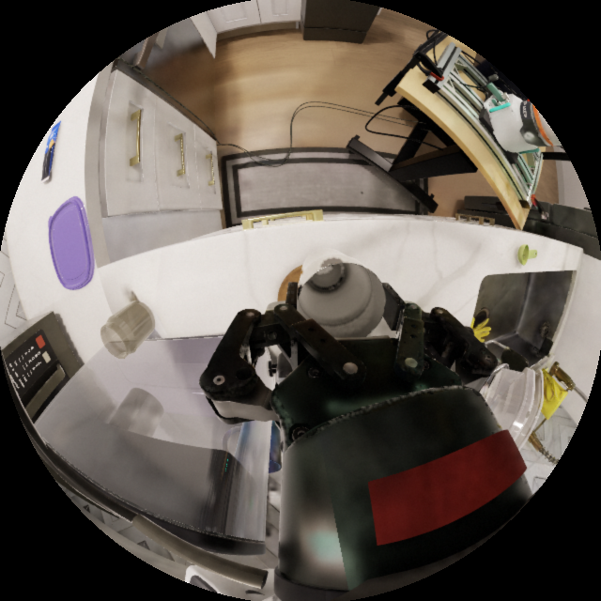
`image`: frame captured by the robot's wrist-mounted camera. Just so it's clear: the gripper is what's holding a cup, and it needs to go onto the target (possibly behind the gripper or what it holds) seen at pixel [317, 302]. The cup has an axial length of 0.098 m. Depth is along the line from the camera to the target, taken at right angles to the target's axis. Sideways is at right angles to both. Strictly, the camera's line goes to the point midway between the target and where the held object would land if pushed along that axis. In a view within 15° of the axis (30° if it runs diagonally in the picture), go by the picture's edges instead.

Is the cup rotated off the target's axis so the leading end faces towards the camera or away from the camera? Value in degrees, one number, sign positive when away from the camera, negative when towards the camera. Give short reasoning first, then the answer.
If it were straight, the cup would be seen about 17° from end-on
It's seen about 18° from end-on
Its back end leans 18 - 17 = 1° away from the camera, so its leading end points towards the camera
Answer: -1

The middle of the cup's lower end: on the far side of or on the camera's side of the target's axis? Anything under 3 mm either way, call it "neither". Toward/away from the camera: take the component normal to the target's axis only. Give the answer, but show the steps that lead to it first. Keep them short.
Leading end at (325, 270), target at (317, 302)
Gap along the axis ≈ 3.4 mm
Pushed straight on, it lands at (325, 270)
Its miss has a component of 28.1 px towards the camera
Scale that way ≈ 0.78 px/mm
Offset = 28.1 / 0.78 = 36.0 mm
Answer: Camera's side
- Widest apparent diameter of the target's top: 79 px
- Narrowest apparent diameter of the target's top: 72 px
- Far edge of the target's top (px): (329, 334)
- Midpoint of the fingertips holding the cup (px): (337, 291)
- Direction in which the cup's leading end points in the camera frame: [-0.02, -0.40, 0.91]
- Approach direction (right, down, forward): [-0.03, -0.39, 0.92]
